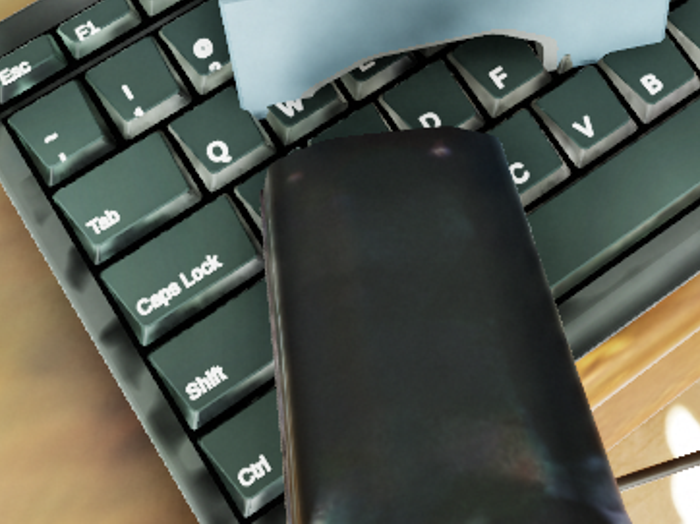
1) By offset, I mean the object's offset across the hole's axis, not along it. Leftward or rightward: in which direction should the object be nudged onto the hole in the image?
Rightward
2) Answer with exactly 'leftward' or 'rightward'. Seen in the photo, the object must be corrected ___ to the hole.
rightward
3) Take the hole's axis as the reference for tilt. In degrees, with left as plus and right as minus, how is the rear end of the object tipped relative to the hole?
+5°
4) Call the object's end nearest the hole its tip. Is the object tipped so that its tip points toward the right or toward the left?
Its tip points toward the right.
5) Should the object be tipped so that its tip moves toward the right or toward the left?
Its tip should move toward the left.
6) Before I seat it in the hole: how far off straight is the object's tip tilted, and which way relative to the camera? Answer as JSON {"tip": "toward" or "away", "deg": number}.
{"tip": "away", "deg": 6}
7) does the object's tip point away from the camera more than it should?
yes
